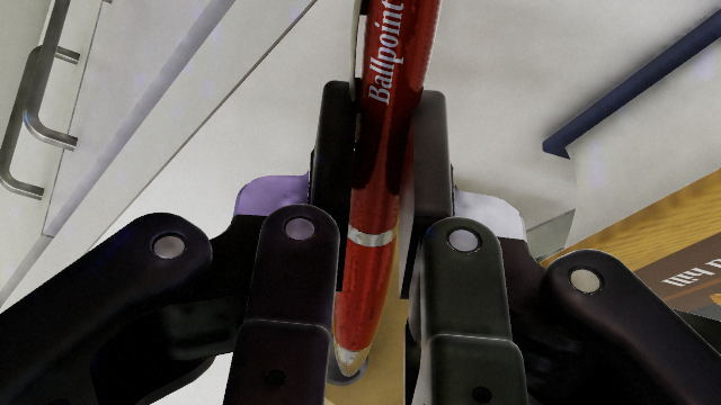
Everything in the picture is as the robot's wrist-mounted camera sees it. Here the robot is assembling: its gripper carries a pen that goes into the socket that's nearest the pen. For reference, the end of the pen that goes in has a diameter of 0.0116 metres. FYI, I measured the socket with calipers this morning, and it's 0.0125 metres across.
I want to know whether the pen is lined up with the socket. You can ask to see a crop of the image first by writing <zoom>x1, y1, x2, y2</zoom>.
<zoom>260, 235, 430, 405</zoom>
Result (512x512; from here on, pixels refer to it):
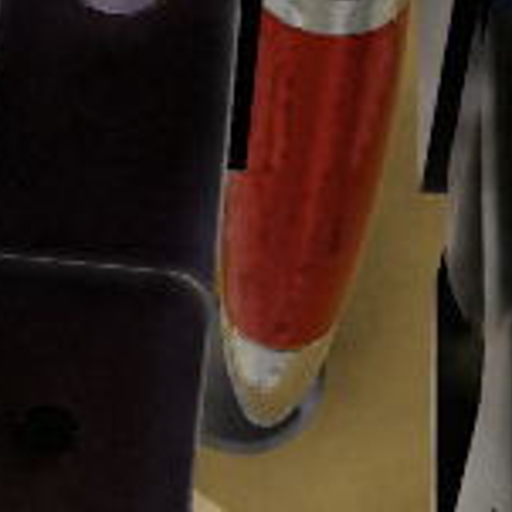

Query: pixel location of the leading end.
[264, 410]

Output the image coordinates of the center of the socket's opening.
[243, 372]

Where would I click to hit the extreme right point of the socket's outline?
[314, 373]

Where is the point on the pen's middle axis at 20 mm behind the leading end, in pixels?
[286, 265]

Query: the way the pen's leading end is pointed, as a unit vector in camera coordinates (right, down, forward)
[-0.10, 0.73, 0.67]

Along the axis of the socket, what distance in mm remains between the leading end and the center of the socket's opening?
Can't tell exactly when looking along the axis: probably 0 to 9 mm. A look from the side would help.

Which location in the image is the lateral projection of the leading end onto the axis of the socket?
[243, 368]

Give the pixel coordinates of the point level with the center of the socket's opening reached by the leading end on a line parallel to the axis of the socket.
[264, 414]

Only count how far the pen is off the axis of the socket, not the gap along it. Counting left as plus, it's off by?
-1.9 mm

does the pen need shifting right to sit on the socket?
no

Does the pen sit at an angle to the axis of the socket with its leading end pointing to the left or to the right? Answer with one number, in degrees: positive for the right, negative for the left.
-4

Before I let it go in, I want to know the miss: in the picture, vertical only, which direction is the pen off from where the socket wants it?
Down

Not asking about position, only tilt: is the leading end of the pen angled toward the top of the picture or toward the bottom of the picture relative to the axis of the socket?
Down
